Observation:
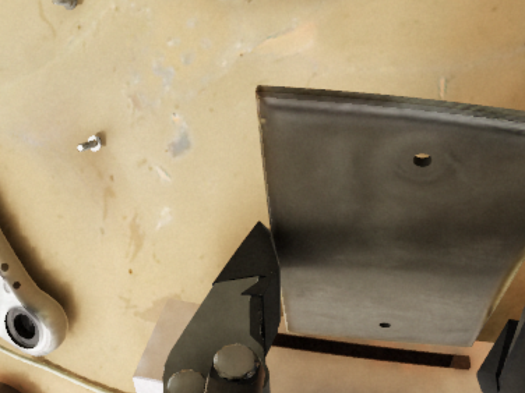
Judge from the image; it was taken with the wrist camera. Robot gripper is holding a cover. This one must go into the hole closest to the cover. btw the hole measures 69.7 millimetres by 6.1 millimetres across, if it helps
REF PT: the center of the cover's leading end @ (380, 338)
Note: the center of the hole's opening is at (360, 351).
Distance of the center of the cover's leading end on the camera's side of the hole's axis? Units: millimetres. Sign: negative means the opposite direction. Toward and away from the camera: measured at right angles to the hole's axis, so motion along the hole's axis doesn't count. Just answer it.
0.4

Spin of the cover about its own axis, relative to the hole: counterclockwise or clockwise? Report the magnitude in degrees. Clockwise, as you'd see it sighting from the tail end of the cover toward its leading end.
1.0° counterclockwise

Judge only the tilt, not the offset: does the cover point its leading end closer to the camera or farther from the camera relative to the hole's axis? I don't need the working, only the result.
farther

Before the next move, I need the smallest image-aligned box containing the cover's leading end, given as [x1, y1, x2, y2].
[286, 326, 471, 348]

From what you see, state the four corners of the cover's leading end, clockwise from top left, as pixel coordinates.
(287, 326), (470, 342), (471, 348), (286, 332)

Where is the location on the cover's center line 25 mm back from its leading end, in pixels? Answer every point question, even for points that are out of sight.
(387, 307)

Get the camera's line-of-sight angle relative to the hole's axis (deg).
43.3

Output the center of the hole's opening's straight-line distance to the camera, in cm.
19.9 cm

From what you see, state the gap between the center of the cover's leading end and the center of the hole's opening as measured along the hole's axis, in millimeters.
8.6

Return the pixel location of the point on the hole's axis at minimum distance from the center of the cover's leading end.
(363, 334)

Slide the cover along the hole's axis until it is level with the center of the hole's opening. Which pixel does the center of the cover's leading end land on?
(376, 355)
